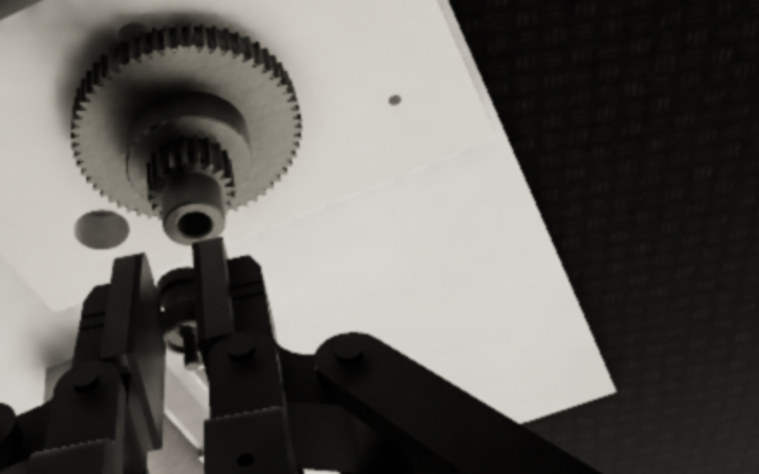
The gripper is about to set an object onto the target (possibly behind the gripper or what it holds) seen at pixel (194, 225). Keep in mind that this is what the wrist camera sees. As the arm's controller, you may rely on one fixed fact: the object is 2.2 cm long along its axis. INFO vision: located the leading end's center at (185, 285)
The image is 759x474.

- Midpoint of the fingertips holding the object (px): (179, 302)
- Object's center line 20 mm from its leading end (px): (191, 360)
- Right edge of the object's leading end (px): (214, 282)
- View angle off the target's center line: 46.6 degrees
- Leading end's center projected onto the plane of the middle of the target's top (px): (181, 243)
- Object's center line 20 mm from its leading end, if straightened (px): (190, 359)

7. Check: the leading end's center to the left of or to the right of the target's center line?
Left

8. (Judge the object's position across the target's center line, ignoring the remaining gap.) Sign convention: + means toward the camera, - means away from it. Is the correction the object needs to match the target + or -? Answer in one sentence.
The correction is +.

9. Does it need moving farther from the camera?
No.
